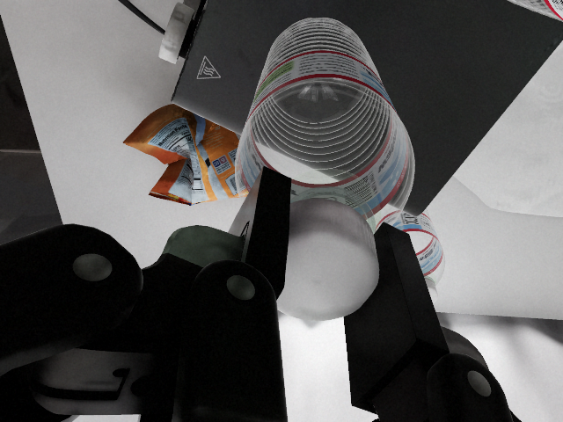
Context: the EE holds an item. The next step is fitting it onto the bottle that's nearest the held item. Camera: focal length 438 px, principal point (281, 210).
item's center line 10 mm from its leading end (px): (316, 276)

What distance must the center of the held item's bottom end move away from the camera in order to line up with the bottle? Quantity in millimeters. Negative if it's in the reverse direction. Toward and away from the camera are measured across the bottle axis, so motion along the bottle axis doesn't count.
9.4

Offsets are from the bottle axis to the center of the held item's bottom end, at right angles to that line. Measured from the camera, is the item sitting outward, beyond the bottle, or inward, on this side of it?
Inward
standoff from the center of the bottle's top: 19.9 mm
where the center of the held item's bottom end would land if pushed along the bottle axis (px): (315, 203)
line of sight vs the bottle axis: 35°
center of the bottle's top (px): (326, 231)
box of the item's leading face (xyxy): [258, 198, 374, 291]
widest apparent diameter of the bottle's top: 100 px
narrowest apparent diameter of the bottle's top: 80 px
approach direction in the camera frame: [0.06, -0.54, 0.84]
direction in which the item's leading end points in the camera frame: [0.05, -0.54, 0.84]
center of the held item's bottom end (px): (316, 248)
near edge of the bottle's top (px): (325, 188)
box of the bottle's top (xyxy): [277, 188, 376, 269]
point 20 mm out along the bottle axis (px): (328, 278)
